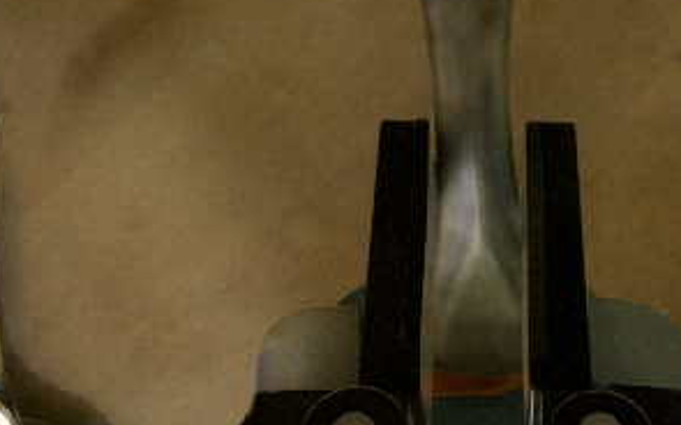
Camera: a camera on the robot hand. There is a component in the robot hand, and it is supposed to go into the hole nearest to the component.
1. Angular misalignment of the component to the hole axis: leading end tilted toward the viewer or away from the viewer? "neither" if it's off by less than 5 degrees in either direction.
Away

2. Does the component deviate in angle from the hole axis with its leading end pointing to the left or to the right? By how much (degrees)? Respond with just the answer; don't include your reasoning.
0.9 degrees right
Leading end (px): [487, 370]
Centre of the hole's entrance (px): [435, 373]
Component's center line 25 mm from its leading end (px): [484, 316]
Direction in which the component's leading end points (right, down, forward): [0.03, 0.64, 0.77]

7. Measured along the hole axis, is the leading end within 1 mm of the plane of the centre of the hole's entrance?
Yes
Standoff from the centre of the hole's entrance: 0.4 mm
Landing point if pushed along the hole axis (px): [487, 371]
